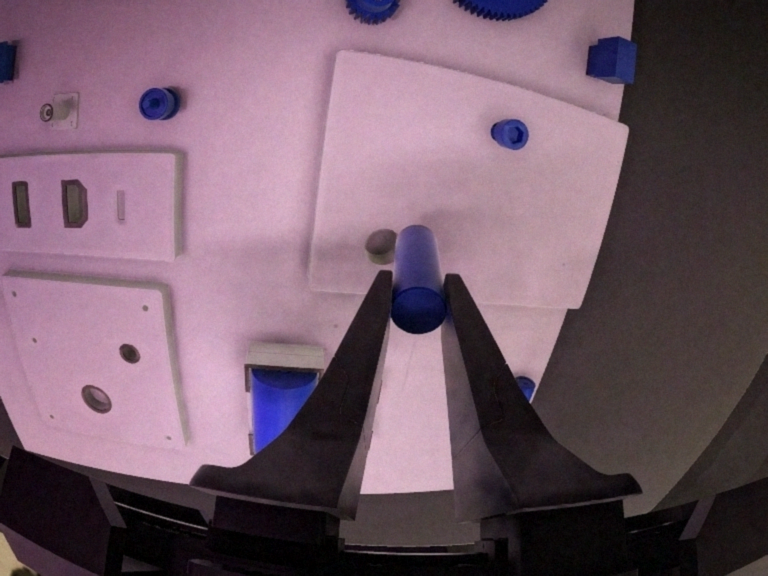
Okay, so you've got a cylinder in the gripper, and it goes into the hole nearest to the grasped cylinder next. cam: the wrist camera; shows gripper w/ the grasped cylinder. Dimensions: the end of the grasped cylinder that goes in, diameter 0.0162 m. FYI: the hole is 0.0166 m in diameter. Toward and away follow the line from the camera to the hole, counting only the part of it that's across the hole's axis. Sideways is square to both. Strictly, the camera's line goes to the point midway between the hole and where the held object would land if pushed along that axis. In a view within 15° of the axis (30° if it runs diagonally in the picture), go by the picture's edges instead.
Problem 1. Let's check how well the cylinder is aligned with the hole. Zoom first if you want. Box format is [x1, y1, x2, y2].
[310, 140, 530, 360]
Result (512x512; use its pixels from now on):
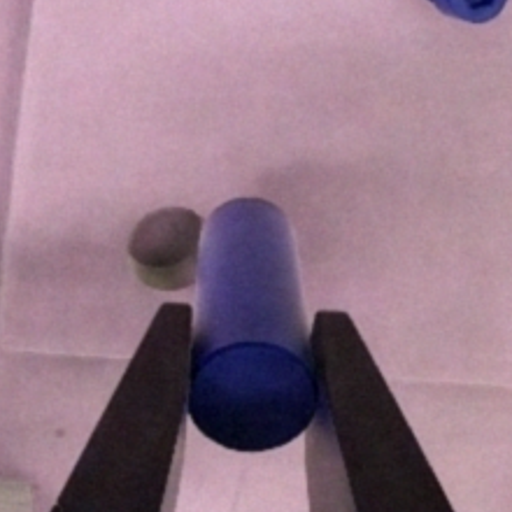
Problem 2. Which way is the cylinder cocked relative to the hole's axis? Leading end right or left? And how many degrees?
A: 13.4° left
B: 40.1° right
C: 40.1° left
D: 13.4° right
D
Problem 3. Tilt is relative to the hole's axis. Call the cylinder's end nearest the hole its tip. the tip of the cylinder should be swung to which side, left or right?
left
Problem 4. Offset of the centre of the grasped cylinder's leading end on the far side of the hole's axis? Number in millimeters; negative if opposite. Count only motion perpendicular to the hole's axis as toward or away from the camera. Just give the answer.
-2
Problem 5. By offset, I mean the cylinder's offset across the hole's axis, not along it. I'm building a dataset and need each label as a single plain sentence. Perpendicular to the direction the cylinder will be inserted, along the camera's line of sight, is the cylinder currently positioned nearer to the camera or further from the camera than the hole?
It is positioned nearer to the camera.
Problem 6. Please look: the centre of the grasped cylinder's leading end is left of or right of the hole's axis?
right
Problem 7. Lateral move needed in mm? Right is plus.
-13 mm
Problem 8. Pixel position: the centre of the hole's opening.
(171, 249)
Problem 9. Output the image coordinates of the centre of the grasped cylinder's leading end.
(248, 240)
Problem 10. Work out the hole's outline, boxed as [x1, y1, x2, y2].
[127, 207, 214, 290]
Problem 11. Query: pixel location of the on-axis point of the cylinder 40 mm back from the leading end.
(249, 359)
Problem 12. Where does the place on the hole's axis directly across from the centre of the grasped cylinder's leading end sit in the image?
(189, 286)
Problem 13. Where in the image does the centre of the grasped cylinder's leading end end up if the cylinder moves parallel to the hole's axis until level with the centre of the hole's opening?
(223, 208)
